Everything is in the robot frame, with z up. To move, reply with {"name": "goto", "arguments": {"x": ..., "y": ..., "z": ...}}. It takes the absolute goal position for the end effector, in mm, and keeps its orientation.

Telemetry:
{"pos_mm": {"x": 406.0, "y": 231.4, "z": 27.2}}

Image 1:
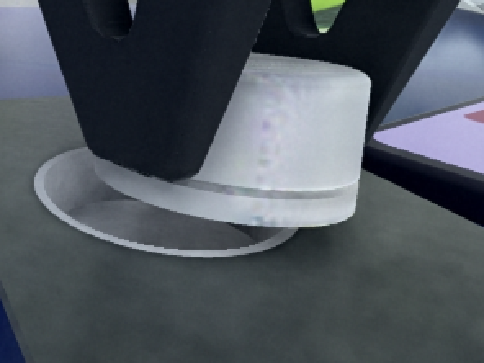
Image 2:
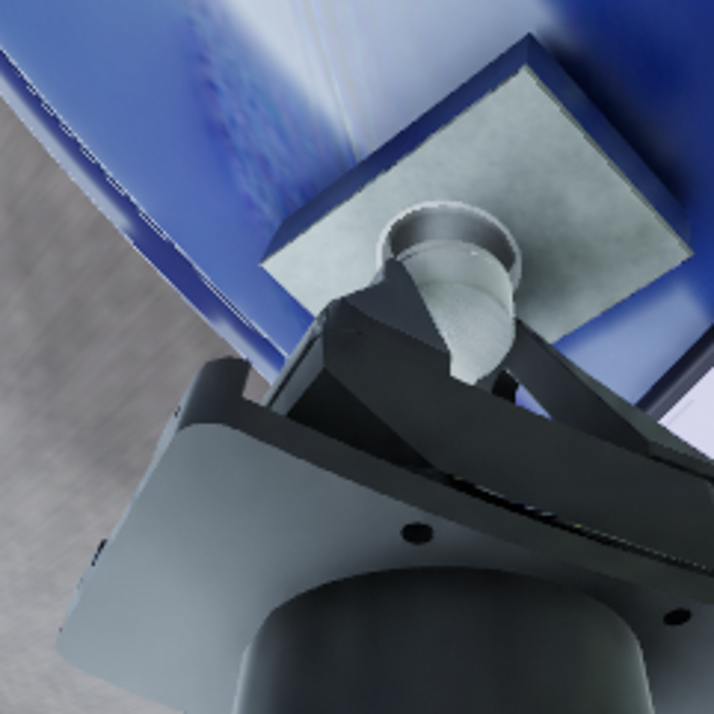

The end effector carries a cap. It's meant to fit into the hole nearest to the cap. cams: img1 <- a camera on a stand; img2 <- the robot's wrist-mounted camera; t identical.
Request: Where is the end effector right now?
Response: {"x": 406.0, "y": 231.4, "z": 27.2}
